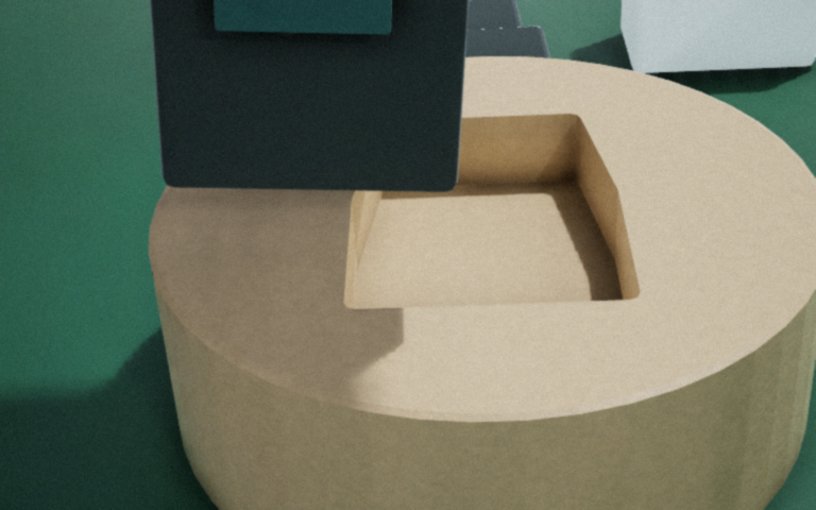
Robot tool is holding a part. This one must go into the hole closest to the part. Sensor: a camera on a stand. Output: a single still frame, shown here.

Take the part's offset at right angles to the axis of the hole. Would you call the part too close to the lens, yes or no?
Yes
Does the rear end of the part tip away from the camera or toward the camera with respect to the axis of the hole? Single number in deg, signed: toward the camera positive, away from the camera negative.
0
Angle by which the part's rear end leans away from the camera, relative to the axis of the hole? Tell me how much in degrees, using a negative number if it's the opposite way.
0
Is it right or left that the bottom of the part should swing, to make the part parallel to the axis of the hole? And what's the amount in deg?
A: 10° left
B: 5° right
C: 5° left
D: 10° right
B
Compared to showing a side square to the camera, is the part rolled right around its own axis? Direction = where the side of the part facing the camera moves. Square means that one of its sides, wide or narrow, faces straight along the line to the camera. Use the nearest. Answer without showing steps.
No
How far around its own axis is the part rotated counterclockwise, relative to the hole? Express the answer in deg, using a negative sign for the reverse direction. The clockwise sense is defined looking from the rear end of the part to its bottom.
+2
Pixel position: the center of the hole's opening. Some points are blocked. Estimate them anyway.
[484, 201]
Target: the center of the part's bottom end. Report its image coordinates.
[315, 101]
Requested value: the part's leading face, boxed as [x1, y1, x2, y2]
[166, 25, 454, 195]
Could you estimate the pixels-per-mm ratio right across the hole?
5.4
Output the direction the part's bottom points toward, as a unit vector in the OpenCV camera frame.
[-0.03, 0.83, 0.55]
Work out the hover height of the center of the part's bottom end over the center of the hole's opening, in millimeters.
24.8
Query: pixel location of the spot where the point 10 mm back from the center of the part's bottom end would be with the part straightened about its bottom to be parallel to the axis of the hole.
[310, 48]
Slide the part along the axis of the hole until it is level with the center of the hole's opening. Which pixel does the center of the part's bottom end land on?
[327, 222]
